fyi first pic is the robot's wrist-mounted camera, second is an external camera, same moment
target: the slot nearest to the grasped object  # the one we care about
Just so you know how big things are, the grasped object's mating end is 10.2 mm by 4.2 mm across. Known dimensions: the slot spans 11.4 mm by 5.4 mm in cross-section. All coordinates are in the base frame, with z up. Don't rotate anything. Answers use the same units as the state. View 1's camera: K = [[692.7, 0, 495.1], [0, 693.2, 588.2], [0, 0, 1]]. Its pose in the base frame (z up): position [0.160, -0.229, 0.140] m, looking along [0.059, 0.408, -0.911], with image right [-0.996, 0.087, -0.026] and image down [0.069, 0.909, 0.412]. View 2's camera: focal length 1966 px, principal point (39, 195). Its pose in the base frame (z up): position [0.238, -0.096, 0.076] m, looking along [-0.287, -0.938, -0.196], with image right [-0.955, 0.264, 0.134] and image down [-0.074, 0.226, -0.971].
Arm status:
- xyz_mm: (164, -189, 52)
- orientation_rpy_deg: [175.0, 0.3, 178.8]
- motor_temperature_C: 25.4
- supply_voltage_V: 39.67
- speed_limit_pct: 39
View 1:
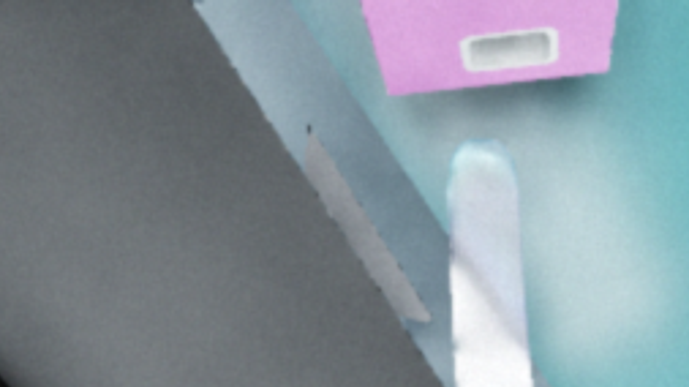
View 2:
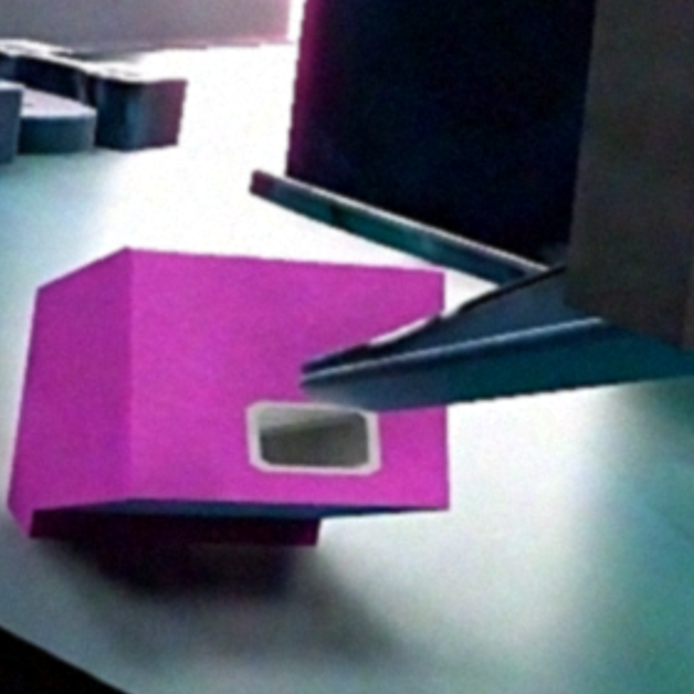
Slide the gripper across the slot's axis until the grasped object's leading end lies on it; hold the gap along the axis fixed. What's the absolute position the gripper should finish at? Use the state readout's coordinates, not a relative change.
(159, -188, 49)
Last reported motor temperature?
25.4 C
